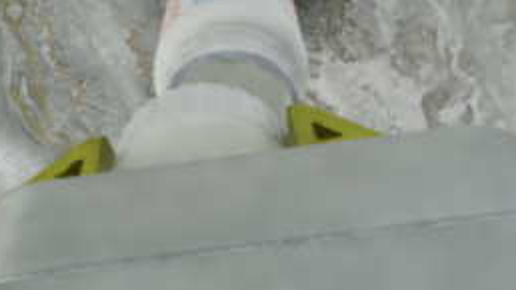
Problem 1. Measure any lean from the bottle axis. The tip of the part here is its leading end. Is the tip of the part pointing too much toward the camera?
No

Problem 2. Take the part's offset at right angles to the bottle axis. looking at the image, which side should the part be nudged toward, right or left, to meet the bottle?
right

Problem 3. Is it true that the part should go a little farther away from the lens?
No

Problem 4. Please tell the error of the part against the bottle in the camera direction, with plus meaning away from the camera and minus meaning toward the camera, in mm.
+4 mm

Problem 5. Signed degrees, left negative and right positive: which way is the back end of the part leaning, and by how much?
+2°

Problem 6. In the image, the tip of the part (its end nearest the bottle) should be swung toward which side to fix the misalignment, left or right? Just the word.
right

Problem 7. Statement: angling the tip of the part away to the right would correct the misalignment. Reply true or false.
true
